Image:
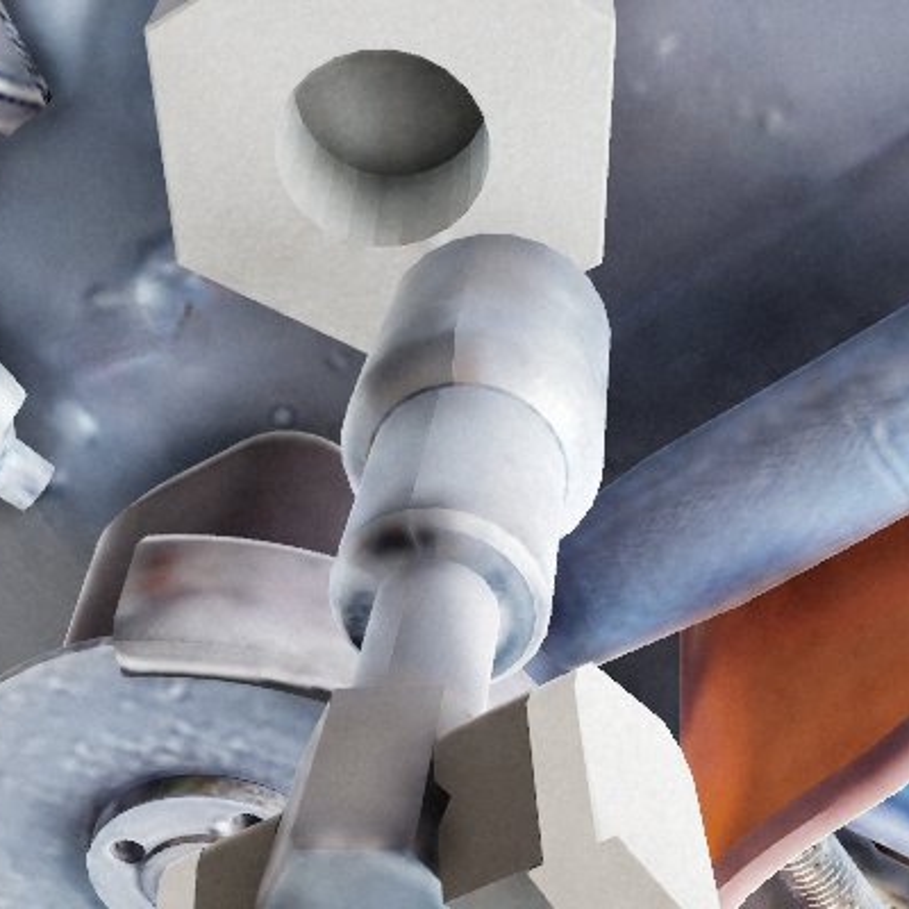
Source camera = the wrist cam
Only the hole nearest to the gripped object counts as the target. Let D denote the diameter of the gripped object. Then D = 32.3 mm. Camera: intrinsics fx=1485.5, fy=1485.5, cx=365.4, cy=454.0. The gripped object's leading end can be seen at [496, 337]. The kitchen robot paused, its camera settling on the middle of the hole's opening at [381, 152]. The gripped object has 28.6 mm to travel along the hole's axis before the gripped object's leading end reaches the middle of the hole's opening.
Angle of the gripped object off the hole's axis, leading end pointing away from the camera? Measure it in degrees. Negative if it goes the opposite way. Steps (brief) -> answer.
If it were straight, the gripped object would be seen about 33° from end-on
It's seen about 26° from end-on
Its rear end leans 33 - 26 = 7° nearer to the camera, so its leading end points further from the camera
So: 7
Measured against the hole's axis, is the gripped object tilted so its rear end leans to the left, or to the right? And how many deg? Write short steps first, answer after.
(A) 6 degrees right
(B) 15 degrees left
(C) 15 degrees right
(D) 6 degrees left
Leading end at [496, 337]
50 mm back along its center line: [455, 524]
If it were straight, that would be at [493, 571]
The difference has a component of 42.5 px to the left
At about 8.66 px/mm, that's 42.5 / 8.66 = 4.9 mm
Its rear end leans asin(4.9 / 50) = 6° that way, so its leading end points to the right
So: D
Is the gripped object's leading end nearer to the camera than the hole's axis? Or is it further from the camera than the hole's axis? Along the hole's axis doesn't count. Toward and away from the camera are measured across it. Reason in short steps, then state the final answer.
Leading end at [496, 337], hole at [381, 152]
Gap along the axis ≈ 28.6 mm
Pushed straight in, it lands at [497, 239]
Its miss has a component of 78.8 px further from the camera
Scale that way ≈ 5.76 px/mm
Offset = 78.8 / 5.76 = 13.7 mm
So: further
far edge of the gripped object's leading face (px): [484, 435]
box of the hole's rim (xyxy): [274, 48, 489, 246]
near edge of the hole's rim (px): [386, 48]
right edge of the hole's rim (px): [490, 159]
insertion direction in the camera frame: [0.08, -0.61, 0.79]
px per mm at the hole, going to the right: 6.5
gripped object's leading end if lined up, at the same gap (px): [368, 244]
